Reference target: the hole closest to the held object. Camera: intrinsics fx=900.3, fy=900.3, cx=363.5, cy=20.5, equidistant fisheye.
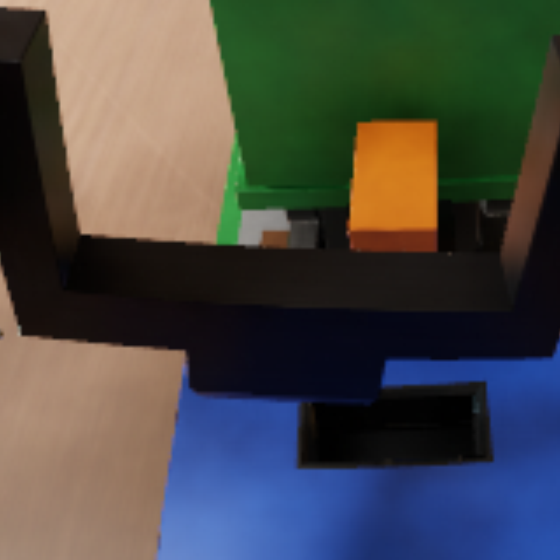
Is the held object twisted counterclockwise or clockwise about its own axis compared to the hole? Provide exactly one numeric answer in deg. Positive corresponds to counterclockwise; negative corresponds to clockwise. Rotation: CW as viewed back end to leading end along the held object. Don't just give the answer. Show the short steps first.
Across its leading end, its midline runs from x=196, y=373 to x=374, y=381
Matched to the hole, that would run from x=196, y=371 to x=374, y=383
So it's rolled about 2° counterclockwise
So: 2
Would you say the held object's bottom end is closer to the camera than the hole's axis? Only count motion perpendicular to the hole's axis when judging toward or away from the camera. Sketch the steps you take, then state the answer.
Leading end at x=285, y=378, hole at x=393, y=425
Gap along the axis ≈ 17.5 mm
Pushed straight in, it lands at x=304, y=450
Its miss has a component of 11.6 px closer to the camera
Scale that way ≈ 6.88 px/mm
Offset = 11.6 / 6.88 = 1.7 mm
So: Yes
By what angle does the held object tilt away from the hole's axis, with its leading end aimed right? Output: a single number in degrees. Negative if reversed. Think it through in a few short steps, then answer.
Leading end at x=285, y=378
30 mm back along its center line: x=292, y=173
If it were straight, that would be at x=241, y=189
The difference has a component of 51.8 px right
At about 11.72 px/mm, that's 51.8 / 11.72 = 4.4 mm
Its back end leans asin(4.4 / 30) = 8° that way, so its leading end points left
So: -8
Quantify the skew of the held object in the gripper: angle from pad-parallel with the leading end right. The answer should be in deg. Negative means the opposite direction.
1
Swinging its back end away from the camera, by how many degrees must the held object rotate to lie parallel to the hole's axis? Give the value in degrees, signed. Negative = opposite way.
-3
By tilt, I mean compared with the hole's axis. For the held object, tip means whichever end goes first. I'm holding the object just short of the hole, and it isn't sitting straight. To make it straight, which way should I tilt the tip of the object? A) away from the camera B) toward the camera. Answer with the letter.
A
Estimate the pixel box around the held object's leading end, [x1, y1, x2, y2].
[193, 347, 376, 408]
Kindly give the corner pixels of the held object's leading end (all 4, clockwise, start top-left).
x=199, y=347, x=373, y=354, x=376, y=408, x=193, y=400
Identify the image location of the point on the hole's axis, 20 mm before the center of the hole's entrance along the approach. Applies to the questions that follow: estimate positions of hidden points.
x=386, y=337
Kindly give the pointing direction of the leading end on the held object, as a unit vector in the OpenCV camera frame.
[-0.08, 0.85, 0.52]
